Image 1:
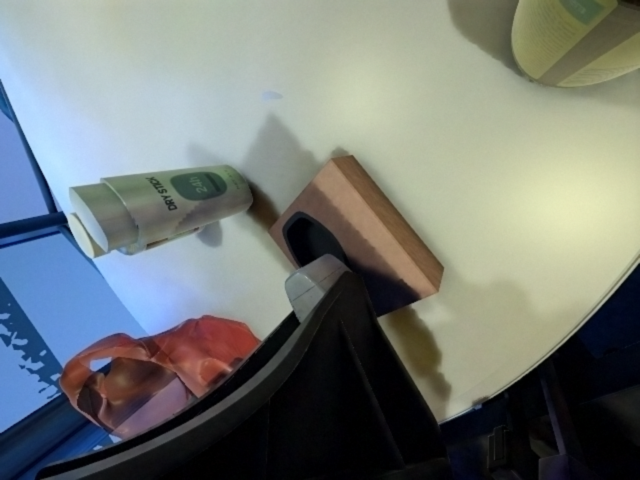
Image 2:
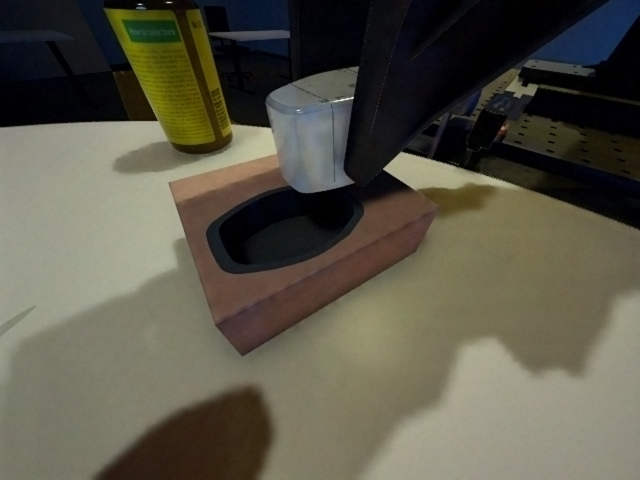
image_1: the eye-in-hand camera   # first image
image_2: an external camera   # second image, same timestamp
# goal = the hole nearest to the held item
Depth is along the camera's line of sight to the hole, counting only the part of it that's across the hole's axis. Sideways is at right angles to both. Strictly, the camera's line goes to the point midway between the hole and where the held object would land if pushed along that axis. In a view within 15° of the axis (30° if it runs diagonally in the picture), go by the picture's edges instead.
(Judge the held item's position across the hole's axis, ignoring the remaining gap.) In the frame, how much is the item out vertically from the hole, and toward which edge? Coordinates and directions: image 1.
27.2 mm, toward the bottom edge
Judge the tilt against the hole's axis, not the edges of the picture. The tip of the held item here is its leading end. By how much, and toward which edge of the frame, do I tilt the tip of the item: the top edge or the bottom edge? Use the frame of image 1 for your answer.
5° toward the top edge
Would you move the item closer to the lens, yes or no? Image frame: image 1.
No
